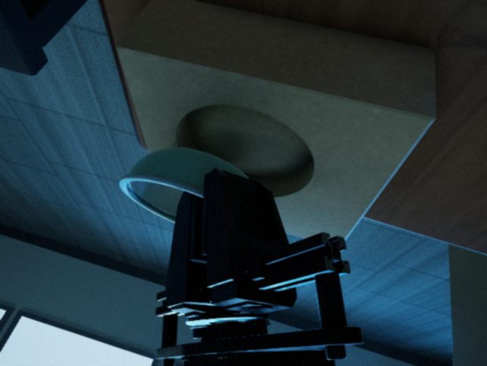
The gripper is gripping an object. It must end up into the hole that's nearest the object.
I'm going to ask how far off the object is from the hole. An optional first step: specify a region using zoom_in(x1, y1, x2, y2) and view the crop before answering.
zoom_in(110, 0, 400, 290)
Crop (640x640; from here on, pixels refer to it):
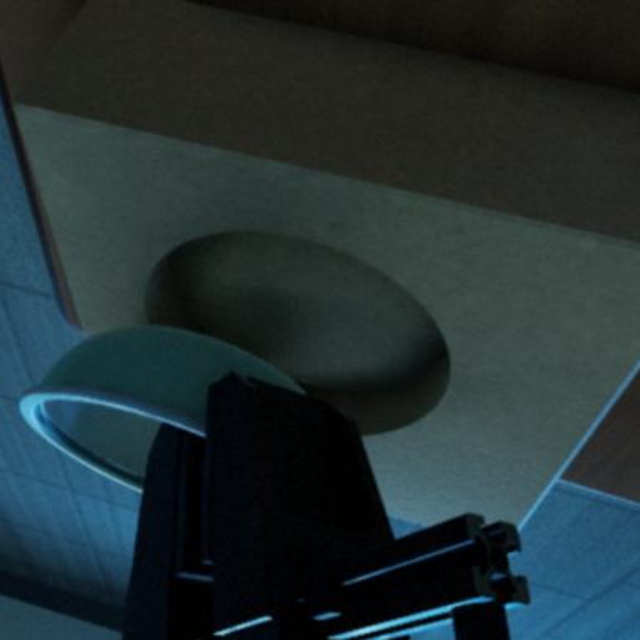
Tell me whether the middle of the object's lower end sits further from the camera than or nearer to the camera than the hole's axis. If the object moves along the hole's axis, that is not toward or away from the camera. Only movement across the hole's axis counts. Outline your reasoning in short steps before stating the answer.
Leading end at [216, 376], hole at [292, 349]
Gap along the axis ≈ 5.4 mm
Pushed straight in, it lands at [224, 357]
Its miss has a component of 32.2 px further from the camera
Scale that way ≈ 2.5 px/mm
Offset = 32.2 / 2.5 = 12.9 mm
=> further
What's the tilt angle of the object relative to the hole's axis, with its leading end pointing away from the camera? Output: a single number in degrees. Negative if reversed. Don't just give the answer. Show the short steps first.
Leading end at [216, 376]
10 mm back along its center line: [201, 415]
If it were straight, that would be at [202, 412]
The difference has a component of 3.9 px further from the camera
At about 2.16 px/mm, that's 3.9 / 2.16 = 1.8 mm
Its back end leans asin(1.8 / 10) = 10° that way, so its leading end points nearer to the camera
=> -10
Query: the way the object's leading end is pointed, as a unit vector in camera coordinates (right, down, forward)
[0.32, -0.88, 0.36]
